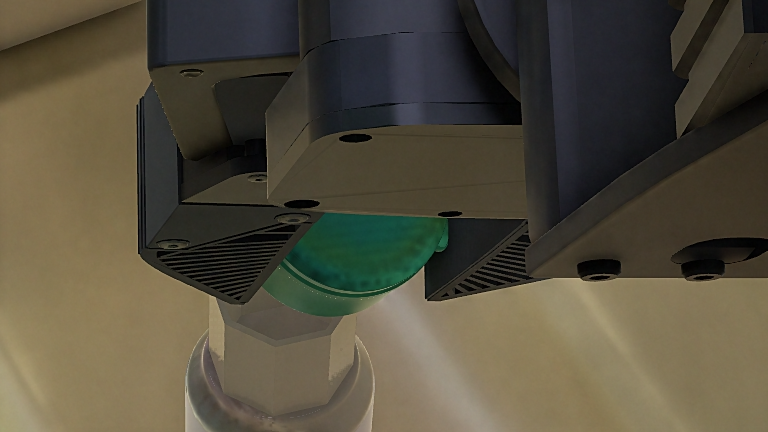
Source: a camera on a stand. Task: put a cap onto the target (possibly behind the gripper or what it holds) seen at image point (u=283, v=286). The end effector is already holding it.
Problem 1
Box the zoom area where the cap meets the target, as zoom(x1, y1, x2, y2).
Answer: zoom(180, 92, 520, 432)
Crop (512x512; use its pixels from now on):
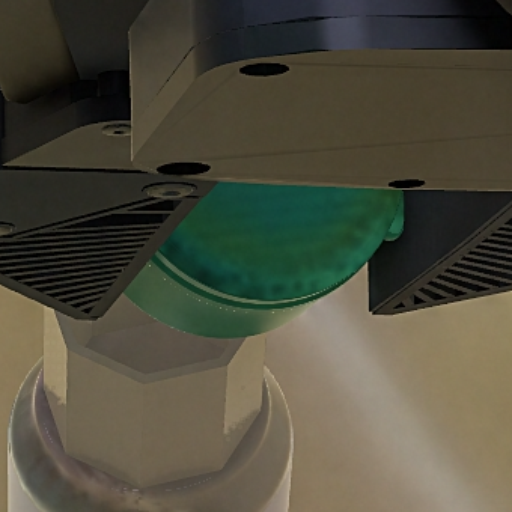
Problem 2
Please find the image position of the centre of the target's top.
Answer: (155, 293)
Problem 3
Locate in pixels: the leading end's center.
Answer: (218, 207)
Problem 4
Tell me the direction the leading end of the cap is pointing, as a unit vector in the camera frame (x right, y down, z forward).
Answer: [-0.23, 0.23, 0.95]
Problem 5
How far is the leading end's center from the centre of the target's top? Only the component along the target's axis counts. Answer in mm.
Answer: 15 mm
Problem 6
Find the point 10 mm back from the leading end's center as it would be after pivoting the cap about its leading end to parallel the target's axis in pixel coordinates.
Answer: (221, 156)
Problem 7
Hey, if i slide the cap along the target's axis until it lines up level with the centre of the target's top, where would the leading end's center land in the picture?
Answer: (214, 282)
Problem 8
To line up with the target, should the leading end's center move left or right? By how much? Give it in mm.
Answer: Left, 7 mm
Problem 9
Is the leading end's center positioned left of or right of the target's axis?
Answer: Right
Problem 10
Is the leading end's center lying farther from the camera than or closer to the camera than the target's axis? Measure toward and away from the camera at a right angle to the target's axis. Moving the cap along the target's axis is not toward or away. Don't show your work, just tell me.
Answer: Farther
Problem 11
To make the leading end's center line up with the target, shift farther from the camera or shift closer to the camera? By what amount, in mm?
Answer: Closer, 2 mm
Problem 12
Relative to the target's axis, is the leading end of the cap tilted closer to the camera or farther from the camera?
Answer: Farther
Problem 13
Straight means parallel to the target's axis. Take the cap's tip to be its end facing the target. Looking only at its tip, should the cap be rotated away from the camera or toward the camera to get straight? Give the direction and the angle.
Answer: Toward the camera, 24°
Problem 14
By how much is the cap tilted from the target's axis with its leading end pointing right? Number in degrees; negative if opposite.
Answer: -11
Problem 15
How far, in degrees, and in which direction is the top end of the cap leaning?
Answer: 11° to the right
